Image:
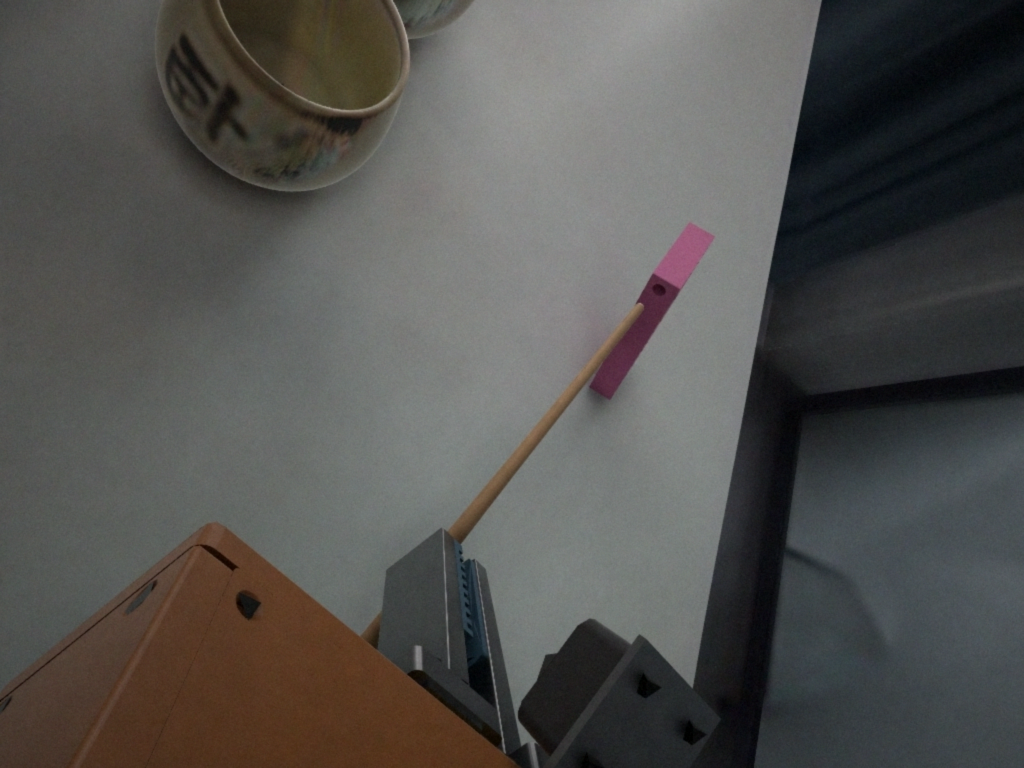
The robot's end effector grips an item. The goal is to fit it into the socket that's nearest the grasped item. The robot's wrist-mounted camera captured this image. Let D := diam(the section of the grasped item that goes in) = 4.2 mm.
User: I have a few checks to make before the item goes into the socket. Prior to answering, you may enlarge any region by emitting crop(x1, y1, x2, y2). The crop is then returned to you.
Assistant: crop(600, 240, 720, 360)
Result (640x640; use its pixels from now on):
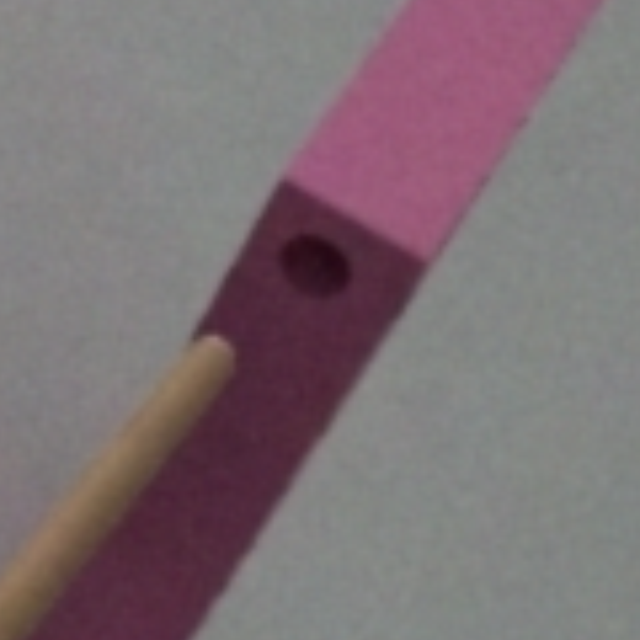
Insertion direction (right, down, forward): [0.52, -0.65, 0.55]

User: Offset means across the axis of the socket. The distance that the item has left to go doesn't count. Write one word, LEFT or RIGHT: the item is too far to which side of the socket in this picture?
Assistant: LEFT

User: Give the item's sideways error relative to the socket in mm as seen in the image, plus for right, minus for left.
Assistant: -2.4 mm
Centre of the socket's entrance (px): (314, 266)

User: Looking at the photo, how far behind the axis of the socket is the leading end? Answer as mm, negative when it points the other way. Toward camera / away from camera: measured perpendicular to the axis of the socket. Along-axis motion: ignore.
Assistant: -3.2

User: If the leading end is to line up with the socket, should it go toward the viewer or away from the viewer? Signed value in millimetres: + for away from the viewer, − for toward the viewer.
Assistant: +3.2

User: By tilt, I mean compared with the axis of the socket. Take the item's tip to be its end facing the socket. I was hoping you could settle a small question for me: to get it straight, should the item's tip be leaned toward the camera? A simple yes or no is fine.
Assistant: No
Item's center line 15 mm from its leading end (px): (115, 479)
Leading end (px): (221, 347)
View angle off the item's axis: 55 degrees
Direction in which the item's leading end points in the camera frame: [0.61, -0.70, 0.37]
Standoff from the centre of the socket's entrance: 16.8 mm
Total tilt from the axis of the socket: 12 degrees
